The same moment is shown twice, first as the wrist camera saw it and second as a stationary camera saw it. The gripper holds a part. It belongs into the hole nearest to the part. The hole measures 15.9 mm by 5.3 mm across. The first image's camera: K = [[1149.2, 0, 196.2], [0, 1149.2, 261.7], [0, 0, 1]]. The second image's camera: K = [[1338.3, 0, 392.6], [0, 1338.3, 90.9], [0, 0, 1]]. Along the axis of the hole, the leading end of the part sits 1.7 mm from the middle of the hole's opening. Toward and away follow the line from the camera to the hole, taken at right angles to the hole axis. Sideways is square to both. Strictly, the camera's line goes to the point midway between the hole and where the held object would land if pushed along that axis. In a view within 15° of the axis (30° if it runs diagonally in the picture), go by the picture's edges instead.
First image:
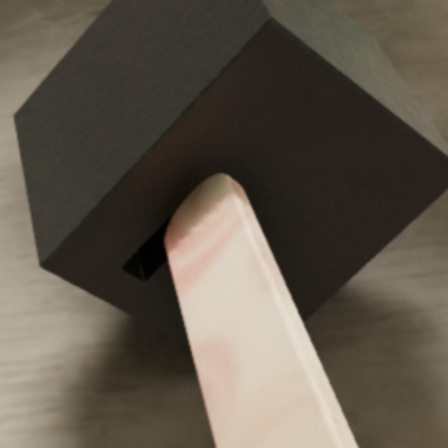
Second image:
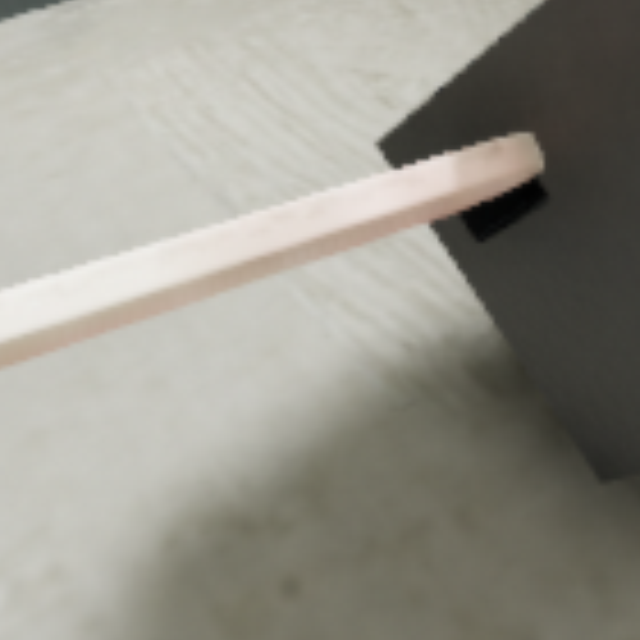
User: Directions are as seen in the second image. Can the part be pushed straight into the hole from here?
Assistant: No. Tilt the part's rear end 11.9° toward the bottom of the picture and 6.8° away from the viewer, pivoting on its leading end. Move the part 2.0 mm toward the bottom of the picture and 9.7 mm away from the viewer. Then slide it straight in.
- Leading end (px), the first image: (198, 200)
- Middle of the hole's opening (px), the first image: (164, 242)
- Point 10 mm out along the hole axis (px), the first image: (177, 282)
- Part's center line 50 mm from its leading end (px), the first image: (255, 372)
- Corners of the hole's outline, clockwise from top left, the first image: (185, 200), (210, 215), (145, 282), (119, 268)
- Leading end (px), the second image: (521, 162)
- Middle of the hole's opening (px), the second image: (499, 202)
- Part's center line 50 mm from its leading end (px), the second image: (46, 317)
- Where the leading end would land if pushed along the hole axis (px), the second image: (533, 154)
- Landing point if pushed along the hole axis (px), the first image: (195, 193)
